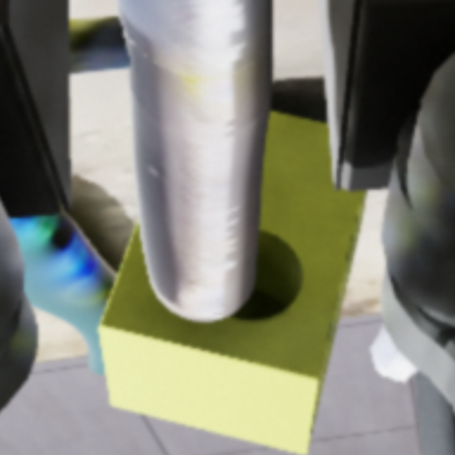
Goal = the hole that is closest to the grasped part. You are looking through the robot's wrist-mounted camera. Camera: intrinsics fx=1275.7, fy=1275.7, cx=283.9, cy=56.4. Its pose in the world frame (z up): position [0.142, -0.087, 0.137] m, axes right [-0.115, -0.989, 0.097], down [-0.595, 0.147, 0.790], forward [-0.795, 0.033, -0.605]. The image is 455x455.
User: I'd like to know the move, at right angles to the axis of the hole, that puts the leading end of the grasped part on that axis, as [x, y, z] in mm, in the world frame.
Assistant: [-1.4, -8.8, -8.7]
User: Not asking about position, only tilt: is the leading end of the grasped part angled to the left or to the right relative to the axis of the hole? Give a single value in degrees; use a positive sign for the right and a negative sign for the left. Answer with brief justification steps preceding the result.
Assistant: Leading end at [203, 272]
50 mm back along its center line: [196, 150]
If it were straight, that would be at [200, 103]
The difference has a component of 2.3 px to the left
At about 7.18 px/mm, that's 2.3 / 7.18 = 0.3 mm
Its rear end leans asin(0.3 / 50) = 0° that way
Final answer: 0
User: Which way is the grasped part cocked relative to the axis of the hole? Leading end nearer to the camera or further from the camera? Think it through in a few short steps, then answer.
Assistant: If it were straight, the grasped part would be seen about 28° from end-on
It's seen about 19° from end-on
Its rear end leans 28 - 19 = 9° nearer to the camera, so its leading end points further from the camera
Final answer: Further
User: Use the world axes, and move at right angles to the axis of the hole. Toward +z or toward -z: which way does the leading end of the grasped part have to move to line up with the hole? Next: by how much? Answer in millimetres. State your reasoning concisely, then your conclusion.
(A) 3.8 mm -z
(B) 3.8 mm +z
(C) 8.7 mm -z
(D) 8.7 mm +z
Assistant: Move to the right ≈ 8.2 mm, along [-0.16, -0.98, 0.08]
Move further from the camera ≈ 9.4 mm, along [-0.01, -0.08, -1.00]
z: 8.2 × 0.08 + 9.4 × -1.0 = -8.7 mm
Final answer: C
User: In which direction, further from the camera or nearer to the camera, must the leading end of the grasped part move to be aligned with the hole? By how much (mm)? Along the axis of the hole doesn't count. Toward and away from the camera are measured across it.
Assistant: Further, 9.4 mm
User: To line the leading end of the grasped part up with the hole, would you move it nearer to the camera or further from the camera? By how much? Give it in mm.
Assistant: Further, 9.4 mm
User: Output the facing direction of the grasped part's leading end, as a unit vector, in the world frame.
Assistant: [-0.98, 0.14, -0.15]
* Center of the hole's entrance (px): [248, 272]
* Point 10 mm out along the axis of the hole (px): [249, 246]
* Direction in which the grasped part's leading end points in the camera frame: [-0.04, 0.48, 0.88]
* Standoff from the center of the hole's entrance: 17.5 mm
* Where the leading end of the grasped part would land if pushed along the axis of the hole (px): [203, 317]
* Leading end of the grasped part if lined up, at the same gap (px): [250, 225]
